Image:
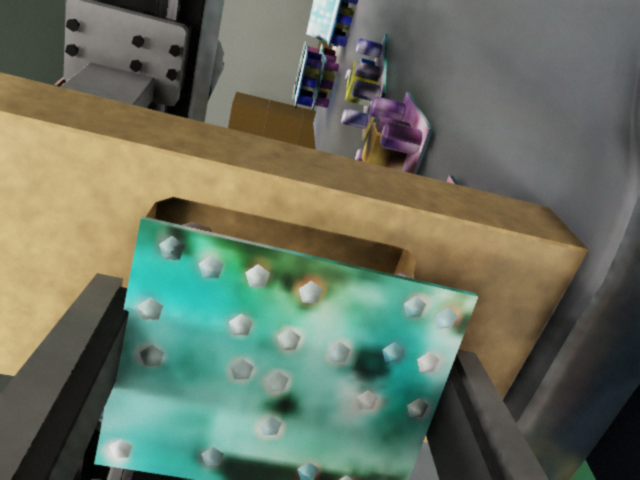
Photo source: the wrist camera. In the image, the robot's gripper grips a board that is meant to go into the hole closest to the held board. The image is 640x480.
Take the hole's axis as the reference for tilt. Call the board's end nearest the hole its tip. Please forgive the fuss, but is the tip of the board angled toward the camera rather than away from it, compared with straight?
No

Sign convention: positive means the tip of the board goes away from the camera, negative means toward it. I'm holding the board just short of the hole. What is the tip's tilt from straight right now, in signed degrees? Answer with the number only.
12

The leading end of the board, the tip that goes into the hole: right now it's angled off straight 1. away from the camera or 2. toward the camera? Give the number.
1

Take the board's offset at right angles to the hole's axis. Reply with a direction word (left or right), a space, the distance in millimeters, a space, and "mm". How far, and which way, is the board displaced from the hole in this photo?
right 2.2 mm

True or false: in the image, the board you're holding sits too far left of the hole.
False

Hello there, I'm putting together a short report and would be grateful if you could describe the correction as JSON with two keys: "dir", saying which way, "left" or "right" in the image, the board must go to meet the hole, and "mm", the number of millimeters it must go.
{"dir": "left", "mm": 2.2}

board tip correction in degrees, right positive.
2

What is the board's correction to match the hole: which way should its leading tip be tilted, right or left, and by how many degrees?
Right, 2 degrees

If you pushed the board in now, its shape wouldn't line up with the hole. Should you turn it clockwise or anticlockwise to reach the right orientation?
Turn it anticlockwise.

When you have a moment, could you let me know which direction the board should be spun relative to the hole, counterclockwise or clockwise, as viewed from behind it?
Counterclockwise
